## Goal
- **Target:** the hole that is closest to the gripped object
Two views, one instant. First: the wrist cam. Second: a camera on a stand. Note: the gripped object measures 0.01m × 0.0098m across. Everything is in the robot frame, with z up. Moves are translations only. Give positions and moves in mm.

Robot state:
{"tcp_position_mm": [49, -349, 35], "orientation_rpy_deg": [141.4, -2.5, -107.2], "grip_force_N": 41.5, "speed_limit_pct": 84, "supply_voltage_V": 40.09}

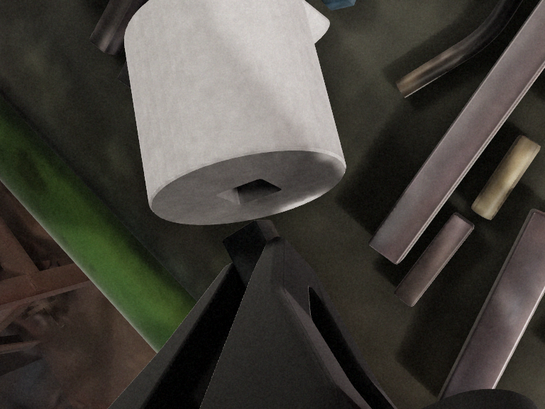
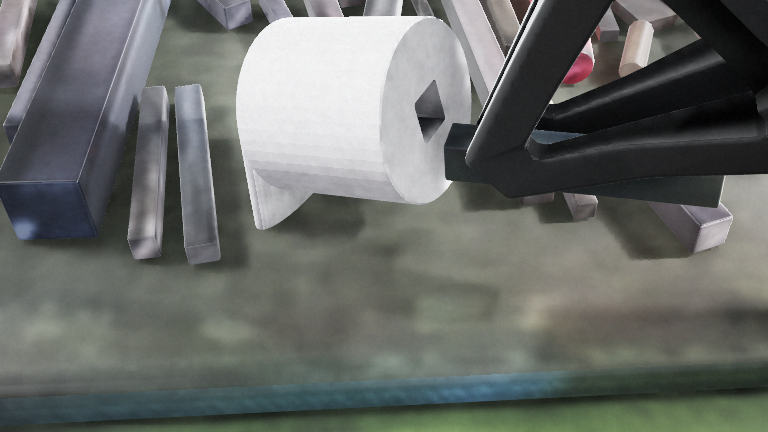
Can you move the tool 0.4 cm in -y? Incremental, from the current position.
[0, -4, 0]
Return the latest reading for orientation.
[141.4, -2.5, -107.2]
